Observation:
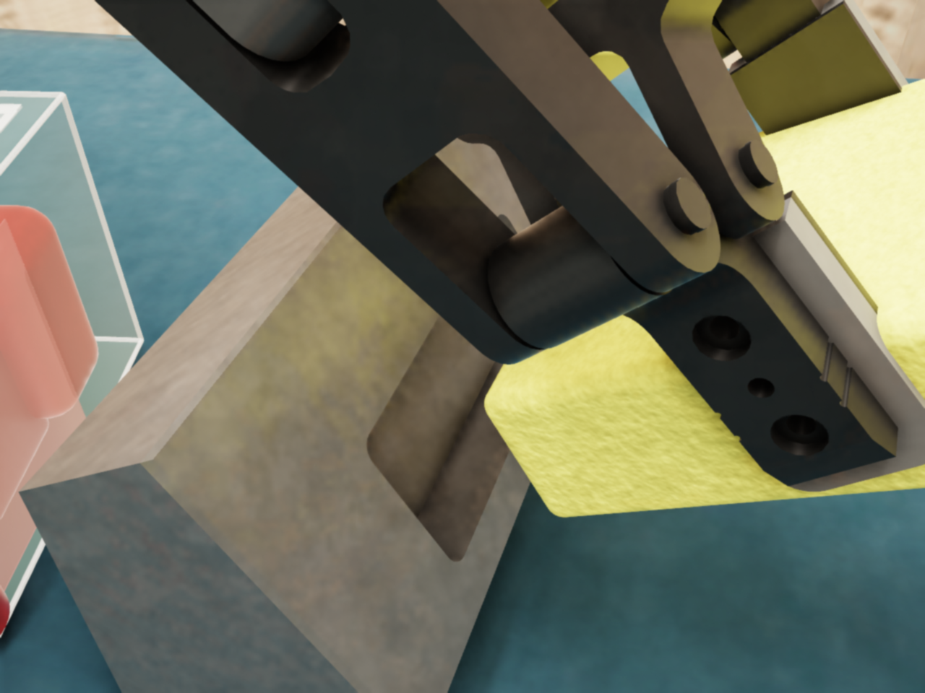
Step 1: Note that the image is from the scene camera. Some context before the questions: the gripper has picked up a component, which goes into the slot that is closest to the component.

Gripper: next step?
Shift the component 2 mm down in the image. Then push it straight in.
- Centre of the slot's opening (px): (482, 370)
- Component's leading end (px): (577, 333)
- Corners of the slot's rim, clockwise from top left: (502, 208), (567, 315), (458, 569), (361, 447)
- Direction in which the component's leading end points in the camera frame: [-0.79, 0.18, 0.59]
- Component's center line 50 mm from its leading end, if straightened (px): (859, 261)
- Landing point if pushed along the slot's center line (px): (481, 358)
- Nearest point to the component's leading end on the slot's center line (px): (579, 346)
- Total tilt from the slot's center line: 2 degrees
